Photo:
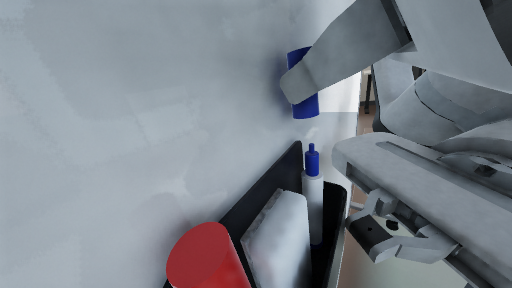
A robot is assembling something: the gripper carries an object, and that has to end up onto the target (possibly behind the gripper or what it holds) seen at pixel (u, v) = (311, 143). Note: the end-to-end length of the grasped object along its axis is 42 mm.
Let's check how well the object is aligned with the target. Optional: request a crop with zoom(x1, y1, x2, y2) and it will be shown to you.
zoom(260, 80, 360, 180)
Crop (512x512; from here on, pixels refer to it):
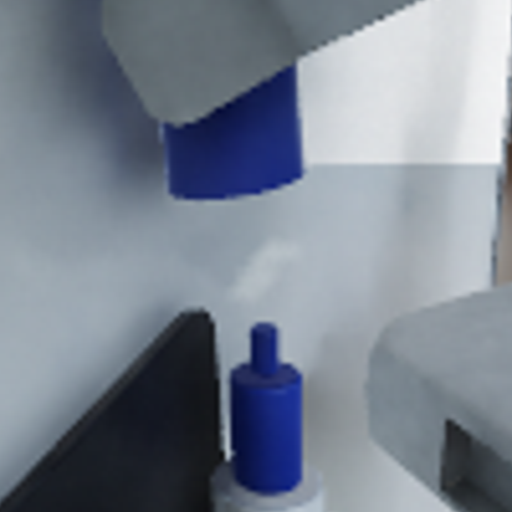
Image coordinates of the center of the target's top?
(263, 326)
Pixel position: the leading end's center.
(233, 179)
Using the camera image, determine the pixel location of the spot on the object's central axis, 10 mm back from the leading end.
(227, 109)
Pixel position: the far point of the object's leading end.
(233, 164)
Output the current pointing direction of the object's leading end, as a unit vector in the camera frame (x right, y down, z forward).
[0.21, 0.90, 0.37]
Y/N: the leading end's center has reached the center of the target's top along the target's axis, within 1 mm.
no
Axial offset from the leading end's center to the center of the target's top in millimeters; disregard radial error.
23.0 mm
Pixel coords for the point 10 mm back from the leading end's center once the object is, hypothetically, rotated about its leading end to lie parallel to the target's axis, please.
(229, 109)
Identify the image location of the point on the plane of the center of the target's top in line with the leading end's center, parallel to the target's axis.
(241, 324)
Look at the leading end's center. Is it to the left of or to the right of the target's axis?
left
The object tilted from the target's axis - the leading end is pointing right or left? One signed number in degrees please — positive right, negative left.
2
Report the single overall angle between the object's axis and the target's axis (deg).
2°
